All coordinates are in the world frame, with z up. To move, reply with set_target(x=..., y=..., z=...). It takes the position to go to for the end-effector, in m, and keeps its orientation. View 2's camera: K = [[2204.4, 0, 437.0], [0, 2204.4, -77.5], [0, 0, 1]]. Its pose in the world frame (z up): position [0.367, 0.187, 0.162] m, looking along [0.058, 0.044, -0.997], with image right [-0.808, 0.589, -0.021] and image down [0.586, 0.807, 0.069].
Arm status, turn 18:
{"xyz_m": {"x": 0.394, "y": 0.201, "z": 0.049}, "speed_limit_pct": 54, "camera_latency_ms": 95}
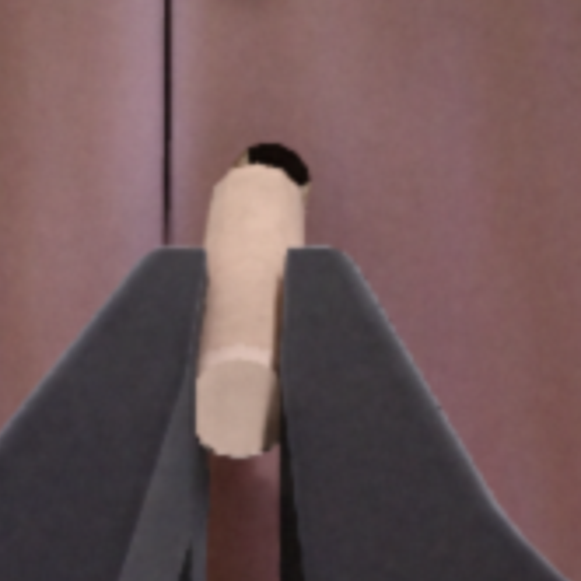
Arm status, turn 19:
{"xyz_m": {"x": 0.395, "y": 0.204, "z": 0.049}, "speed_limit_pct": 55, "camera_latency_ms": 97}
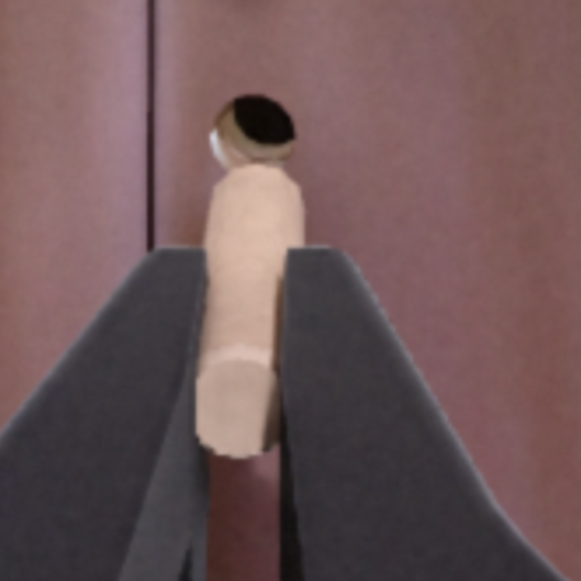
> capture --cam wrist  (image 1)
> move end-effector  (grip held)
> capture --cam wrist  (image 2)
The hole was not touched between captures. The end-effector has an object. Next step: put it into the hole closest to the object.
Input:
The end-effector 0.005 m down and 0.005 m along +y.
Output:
set_target(x=0.395, y=0.209, z=0.044)
